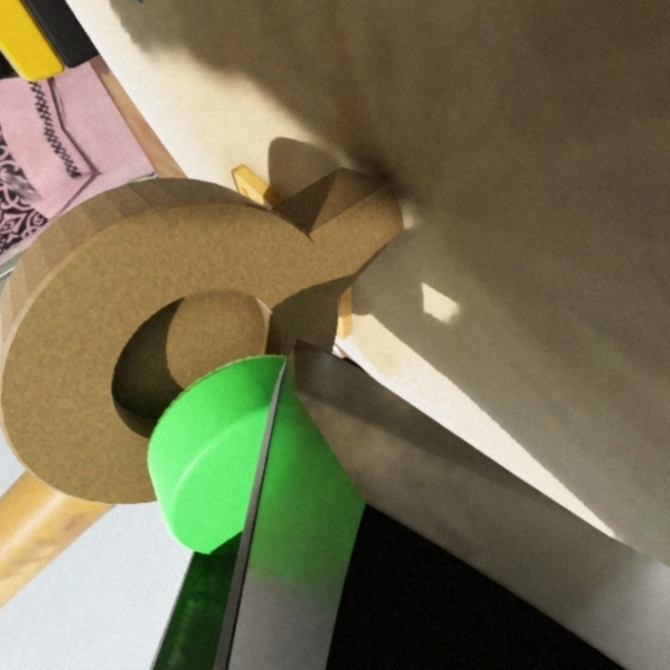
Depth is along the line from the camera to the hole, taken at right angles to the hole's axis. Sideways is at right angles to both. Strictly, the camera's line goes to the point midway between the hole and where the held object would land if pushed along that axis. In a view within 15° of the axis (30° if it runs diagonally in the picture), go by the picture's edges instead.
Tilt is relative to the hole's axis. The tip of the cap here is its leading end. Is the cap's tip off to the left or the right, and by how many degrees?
The right, 5.4°
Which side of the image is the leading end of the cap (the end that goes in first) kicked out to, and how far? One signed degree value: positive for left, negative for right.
-5.4°
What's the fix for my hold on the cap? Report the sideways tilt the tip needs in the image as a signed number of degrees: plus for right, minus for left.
-5.4°
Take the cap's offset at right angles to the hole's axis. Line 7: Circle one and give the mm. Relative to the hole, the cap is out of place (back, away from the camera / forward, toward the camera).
Back, away from the camera, 5.2 mm
